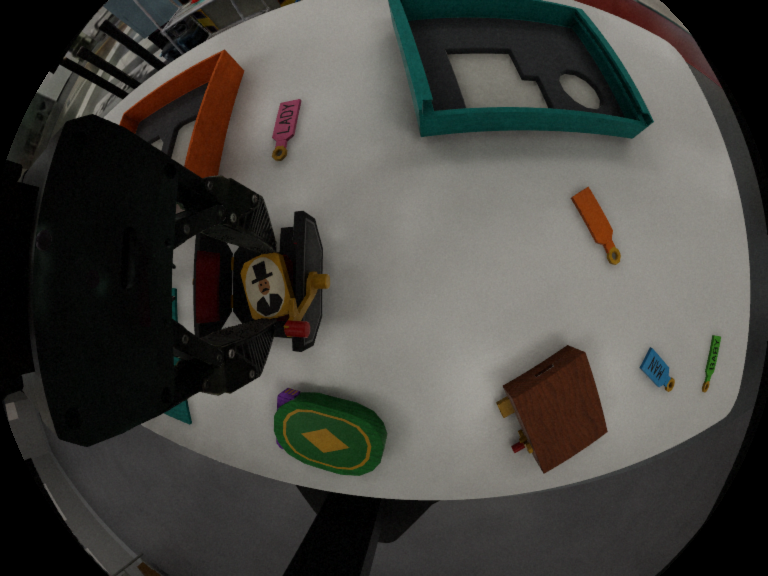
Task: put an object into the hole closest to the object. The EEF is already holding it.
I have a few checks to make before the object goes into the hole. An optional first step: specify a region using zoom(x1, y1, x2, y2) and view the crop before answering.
zoom(220, 230, 330, 340)
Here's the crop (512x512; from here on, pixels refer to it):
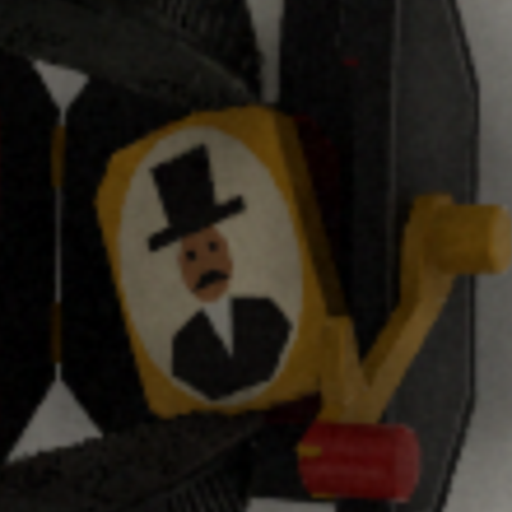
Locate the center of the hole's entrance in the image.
(230, 268)
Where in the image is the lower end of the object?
(229, 265)
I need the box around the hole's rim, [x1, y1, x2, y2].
[133, 113, 337, 424]
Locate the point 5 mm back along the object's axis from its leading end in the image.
(212, 265)
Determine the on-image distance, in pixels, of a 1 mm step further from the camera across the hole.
5.0
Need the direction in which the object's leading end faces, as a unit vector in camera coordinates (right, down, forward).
[0.17, 0.01, 0.99]
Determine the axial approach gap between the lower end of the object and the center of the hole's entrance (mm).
3.5
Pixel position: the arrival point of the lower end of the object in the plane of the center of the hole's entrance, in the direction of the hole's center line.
(241, 265)
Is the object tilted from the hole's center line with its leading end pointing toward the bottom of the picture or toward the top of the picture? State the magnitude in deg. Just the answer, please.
0°
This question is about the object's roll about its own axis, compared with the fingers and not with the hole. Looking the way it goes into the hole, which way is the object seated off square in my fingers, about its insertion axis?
Counterclockwise
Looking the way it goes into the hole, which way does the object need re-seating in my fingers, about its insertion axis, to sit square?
Clockwise
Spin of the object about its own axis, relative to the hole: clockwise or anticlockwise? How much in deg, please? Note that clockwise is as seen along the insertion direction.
19° anticlockwise
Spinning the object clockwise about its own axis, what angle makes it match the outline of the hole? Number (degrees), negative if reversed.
19
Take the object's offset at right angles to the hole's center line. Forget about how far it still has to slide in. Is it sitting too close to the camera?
Yes
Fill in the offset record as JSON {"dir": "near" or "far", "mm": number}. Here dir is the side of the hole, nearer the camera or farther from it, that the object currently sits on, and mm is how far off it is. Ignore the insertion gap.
{"dir": "near", "mm": 2.2}
